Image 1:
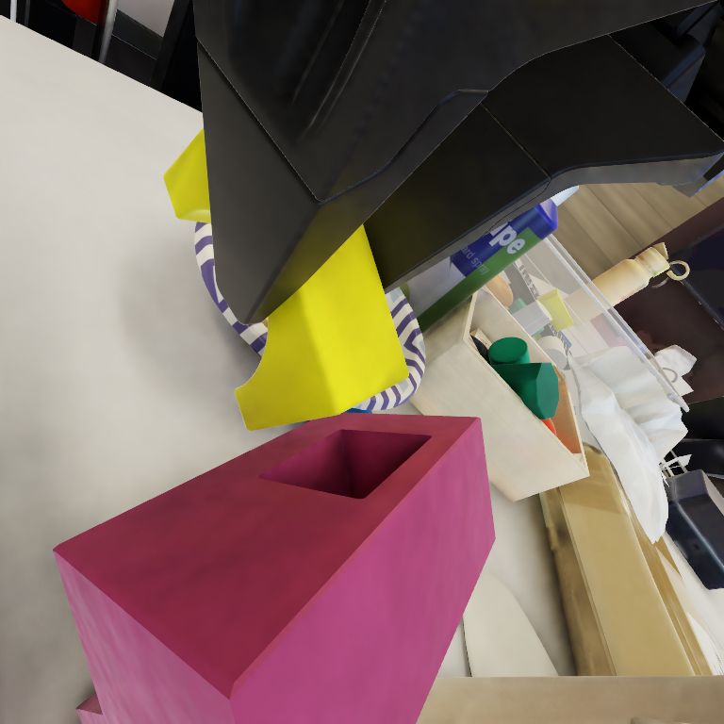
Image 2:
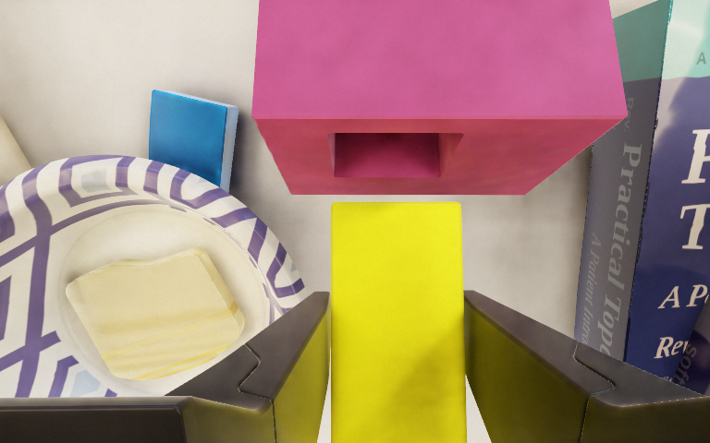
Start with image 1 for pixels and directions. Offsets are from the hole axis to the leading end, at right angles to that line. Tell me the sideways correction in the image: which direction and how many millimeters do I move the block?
Right, 1.6 mm
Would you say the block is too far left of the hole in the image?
Yes
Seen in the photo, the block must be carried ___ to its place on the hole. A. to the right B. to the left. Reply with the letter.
A
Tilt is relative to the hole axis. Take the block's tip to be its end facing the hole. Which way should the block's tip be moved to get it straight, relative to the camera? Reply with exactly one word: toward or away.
away
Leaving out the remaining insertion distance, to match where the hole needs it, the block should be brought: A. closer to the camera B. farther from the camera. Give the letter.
A
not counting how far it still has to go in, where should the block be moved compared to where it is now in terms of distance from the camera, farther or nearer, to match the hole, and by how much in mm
nearer, 1.0 mm
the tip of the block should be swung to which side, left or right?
left
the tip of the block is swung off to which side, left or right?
right
